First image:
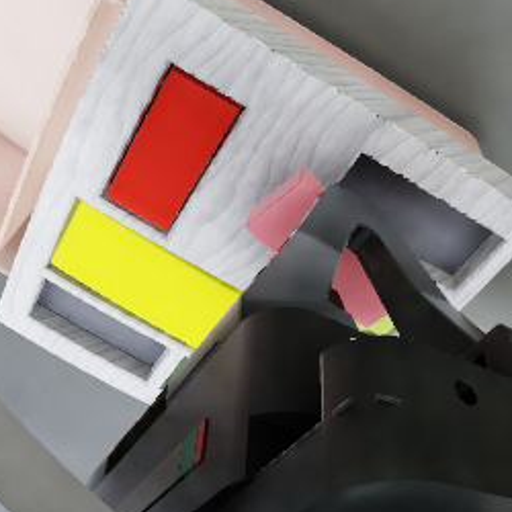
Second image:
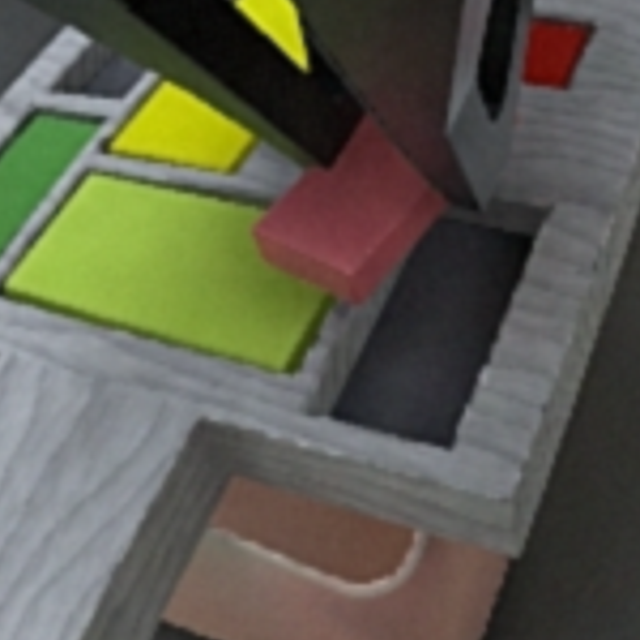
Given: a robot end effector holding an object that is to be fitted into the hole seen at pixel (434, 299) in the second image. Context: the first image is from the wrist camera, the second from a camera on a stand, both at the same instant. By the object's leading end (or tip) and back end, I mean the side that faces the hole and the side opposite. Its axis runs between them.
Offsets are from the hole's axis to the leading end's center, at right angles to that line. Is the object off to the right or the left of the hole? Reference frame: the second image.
It's off to the left.
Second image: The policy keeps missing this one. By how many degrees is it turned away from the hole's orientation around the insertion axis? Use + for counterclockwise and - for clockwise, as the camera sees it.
-13.8°
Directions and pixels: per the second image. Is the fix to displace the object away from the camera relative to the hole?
No
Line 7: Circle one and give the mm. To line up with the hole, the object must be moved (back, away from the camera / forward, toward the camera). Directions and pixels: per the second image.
Forward, toward the camera, 19 mm
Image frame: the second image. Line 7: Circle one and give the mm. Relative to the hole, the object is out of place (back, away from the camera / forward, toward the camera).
Back, away from the camera, 19 mm
